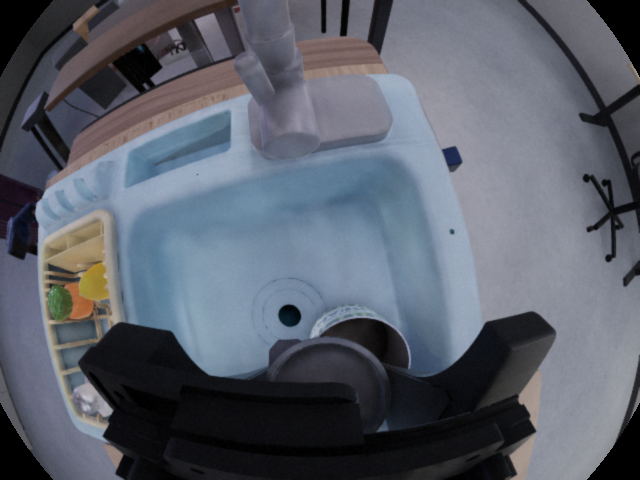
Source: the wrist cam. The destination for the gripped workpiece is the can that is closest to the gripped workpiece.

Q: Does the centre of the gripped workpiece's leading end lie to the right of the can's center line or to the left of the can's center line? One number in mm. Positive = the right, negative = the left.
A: -20
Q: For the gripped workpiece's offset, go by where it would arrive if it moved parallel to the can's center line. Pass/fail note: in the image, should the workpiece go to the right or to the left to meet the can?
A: To the right
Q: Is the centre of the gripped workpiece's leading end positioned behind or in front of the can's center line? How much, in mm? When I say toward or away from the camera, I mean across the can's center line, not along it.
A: behind, 8 mm
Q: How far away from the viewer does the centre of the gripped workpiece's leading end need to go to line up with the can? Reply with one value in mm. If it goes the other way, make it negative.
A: -8
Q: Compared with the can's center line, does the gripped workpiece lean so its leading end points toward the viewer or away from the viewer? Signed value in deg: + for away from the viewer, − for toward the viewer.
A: +13
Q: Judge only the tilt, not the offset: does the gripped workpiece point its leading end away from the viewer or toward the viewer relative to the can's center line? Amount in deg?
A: away, 13°
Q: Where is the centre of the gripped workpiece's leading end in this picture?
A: (326, 394)
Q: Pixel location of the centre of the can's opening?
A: (359, 367)
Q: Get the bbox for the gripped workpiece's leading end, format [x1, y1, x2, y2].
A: [273, 343, 379, 440]
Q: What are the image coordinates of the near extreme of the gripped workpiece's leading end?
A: (316, 344)
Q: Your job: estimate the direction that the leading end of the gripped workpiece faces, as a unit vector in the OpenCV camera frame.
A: [0.02, 0.35, 0.94]
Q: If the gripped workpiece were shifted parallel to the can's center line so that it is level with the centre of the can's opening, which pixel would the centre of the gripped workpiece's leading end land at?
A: (326, 385)
